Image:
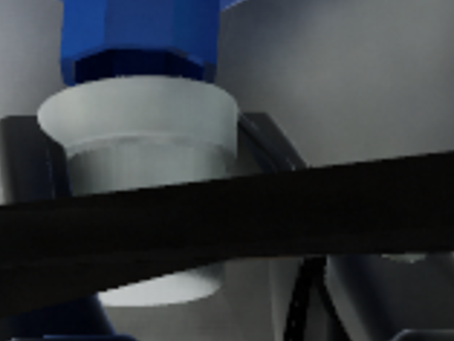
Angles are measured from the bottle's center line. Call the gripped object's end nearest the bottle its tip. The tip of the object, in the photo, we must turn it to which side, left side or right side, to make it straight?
right
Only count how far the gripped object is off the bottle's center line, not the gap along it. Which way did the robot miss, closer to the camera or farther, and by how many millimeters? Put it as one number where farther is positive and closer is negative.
+6 mm
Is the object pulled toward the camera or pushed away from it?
pushed
